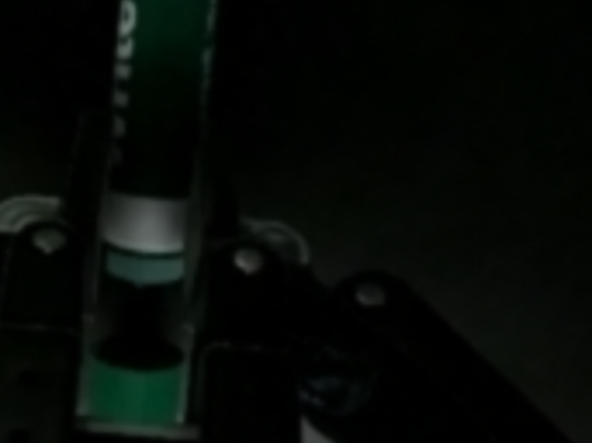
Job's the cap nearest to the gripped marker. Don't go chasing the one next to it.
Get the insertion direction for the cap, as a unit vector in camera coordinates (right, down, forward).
[-0.09, 0.99, 0.14]

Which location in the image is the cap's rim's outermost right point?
[178, 356]

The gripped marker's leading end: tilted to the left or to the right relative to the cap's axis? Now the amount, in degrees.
Left, 1 degree

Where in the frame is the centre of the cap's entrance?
[138, 352]

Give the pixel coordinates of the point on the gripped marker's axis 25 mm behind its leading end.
[153, 169]

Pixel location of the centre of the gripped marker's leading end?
[142, 286]

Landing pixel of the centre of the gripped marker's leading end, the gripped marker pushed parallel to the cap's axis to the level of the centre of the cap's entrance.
[136, 354]

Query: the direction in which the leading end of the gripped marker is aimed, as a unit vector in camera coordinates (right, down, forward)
[-0.10, 0.98, 0.14]

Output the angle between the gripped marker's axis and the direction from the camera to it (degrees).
72 degrees

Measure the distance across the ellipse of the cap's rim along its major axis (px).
80 px

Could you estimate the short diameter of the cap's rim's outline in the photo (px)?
31 px

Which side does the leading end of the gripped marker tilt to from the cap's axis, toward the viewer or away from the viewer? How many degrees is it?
0 degrees

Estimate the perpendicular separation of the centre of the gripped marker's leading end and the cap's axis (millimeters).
0.9 mm
